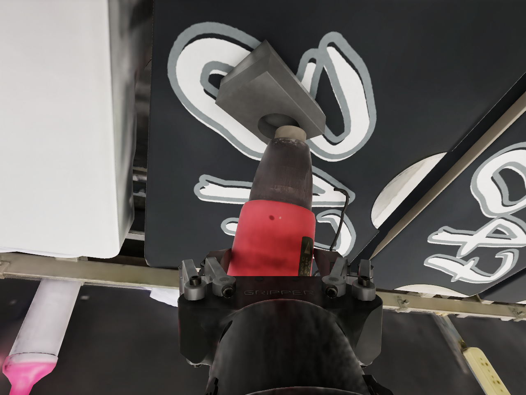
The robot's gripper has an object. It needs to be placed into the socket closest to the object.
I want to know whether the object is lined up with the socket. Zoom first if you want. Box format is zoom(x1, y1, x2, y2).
zoom(160, 50, 420, 310)
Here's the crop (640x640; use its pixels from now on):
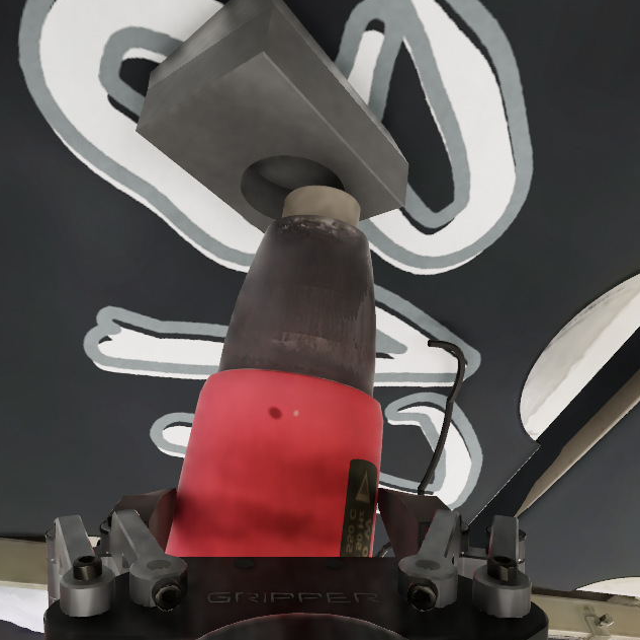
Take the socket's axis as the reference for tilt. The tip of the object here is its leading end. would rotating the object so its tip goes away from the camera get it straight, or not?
yes
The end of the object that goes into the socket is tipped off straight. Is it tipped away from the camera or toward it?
toward
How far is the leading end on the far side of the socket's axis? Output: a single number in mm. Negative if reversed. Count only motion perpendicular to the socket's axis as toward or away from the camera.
-8
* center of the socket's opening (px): [292, 192]
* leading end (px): [322, 205]
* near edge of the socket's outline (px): [296, 156]
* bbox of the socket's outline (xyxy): [240, 155, 344, 223]
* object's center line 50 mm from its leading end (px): [305, 316]
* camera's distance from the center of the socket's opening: 28.4 cm
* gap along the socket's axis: 10 mm
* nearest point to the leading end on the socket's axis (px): [288, 211]
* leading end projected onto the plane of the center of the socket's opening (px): [325, 185]
